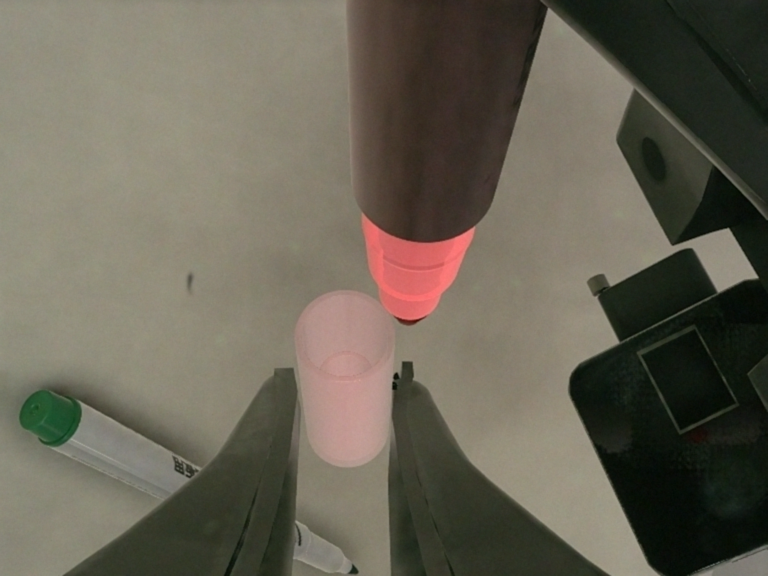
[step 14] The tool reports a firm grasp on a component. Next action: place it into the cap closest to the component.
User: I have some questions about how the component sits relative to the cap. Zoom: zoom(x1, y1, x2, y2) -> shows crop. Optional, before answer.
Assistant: zoom(220, 150, 610, 540)
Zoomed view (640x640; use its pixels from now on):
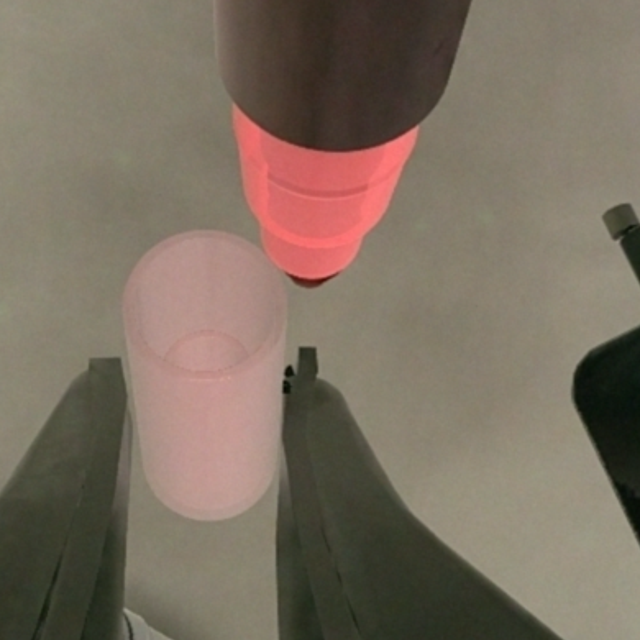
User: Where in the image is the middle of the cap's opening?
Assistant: (205,303)
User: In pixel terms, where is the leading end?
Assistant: (310,274)
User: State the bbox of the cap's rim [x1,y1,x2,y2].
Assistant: [133, 239, 275, 371]
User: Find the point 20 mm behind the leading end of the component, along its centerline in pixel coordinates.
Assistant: (331,117)
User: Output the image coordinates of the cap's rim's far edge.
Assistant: (208,238)
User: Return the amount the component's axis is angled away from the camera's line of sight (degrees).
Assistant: 24
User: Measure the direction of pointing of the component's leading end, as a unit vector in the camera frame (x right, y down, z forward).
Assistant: [-0.03, 0.43, 0.90]
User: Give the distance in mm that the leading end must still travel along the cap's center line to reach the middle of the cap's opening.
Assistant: 19 mm
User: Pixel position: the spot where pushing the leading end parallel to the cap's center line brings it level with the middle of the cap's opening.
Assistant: (297,373)
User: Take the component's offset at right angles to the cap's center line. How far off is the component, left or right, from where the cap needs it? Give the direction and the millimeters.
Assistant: 7 mm right
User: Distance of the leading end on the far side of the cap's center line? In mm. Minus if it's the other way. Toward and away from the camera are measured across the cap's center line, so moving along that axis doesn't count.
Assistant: -5
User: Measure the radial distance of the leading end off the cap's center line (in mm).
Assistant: 9
